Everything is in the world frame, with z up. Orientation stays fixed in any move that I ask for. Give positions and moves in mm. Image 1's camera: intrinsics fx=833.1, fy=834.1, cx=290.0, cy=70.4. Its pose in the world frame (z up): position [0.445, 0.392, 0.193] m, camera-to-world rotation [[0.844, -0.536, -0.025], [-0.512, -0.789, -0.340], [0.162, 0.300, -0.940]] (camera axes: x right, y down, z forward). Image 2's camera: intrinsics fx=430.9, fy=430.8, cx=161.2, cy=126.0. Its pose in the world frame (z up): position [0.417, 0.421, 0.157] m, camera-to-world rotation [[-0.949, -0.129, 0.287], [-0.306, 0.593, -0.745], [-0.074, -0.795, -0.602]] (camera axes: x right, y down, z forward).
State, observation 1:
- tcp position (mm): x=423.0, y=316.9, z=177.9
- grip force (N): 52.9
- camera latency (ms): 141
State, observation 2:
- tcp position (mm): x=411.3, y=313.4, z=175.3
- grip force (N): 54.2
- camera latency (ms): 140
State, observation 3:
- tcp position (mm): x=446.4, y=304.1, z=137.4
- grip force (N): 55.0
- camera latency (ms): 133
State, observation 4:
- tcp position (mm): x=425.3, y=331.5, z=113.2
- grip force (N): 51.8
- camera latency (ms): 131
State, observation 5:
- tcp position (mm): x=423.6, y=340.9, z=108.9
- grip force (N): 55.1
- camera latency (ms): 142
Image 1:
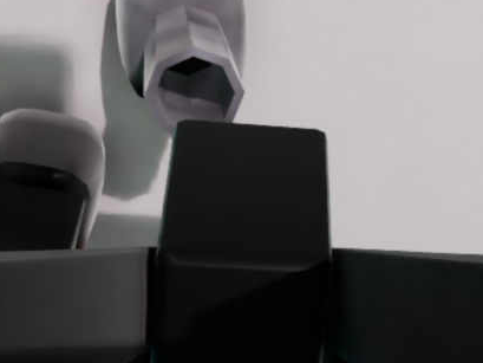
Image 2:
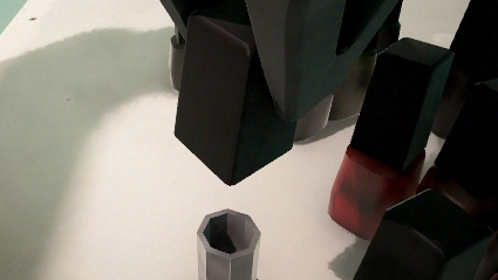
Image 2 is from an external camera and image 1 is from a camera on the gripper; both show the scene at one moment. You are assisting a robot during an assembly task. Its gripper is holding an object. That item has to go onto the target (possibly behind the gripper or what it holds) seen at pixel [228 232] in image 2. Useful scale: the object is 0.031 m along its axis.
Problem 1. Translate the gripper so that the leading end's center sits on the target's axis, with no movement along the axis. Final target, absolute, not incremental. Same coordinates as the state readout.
x=422.4, y=349.2, z=108.9

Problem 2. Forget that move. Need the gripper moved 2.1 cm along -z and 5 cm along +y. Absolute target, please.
x=423.6, y=390.9, z=87.9

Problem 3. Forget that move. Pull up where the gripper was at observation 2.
x=411.3, y=313.4, z=175.3
